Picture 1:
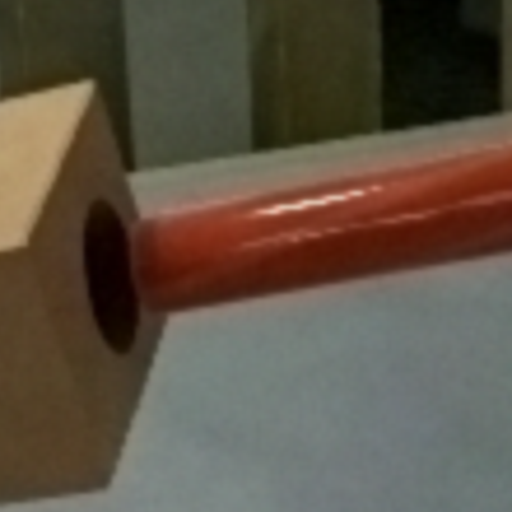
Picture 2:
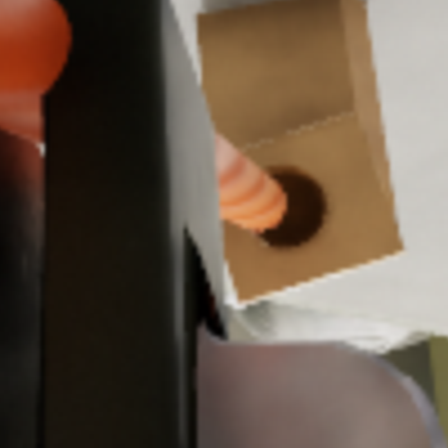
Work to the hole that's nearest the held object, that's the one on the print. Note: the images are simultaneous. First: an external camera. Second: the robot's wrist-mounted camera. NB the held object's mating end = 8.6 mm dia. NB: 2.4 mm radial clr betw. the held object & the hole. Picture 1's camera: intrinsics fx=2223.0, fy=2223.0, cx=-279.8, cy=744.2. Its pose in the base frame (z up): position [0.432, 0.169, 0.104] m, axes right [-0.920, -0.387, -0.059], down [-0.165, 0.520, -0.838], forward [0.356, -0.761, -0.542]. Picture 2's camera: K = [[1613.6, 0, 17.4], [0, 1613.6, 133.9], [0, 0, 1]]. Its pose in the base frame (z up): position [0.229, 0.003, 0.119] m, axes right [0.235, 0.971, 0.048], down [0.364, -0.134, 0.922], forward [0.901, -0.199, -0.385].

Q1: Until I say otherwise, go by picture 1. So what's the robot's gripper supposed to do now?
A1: Shift the held object 4 mm toward the camera. Then guide it straight in.
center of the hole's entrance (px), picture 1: (111, 277)
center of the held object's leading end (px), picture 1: (144, 268)
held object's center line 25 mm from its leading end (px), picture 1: (441, 211)
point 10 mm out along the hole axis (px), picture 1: (226, 255)
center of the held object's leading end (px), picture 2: (259, 203)
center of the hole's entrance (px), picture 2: (283, 206)
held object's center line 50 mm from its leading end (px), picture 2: (223, 182)
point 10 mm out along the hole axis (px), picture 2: (279, 203)
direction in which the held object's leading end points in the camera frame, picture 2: [0.24, 0.10, 0.97]
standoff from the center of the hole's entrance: 2 mm
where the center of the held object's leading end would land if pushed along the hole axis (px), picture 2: (259, 203)
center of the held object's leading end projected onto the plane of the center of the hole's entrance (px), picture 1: (124, 271)
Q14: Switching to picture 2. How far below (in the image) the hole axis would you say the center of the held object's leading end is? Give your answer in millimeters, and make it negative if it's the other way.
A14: 0
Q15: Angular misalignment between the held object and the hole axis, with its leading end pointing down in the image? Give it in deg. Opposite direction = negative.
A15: 0.5
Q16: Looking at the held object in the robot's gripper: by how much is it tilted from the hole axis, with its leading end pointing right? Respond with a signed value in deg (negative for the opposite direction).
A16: 1.4
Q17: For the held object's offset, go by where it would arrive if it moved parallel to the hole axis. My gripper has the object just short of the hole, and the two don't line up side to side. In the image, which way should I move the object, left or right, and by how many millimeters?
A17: Right, 4 mm
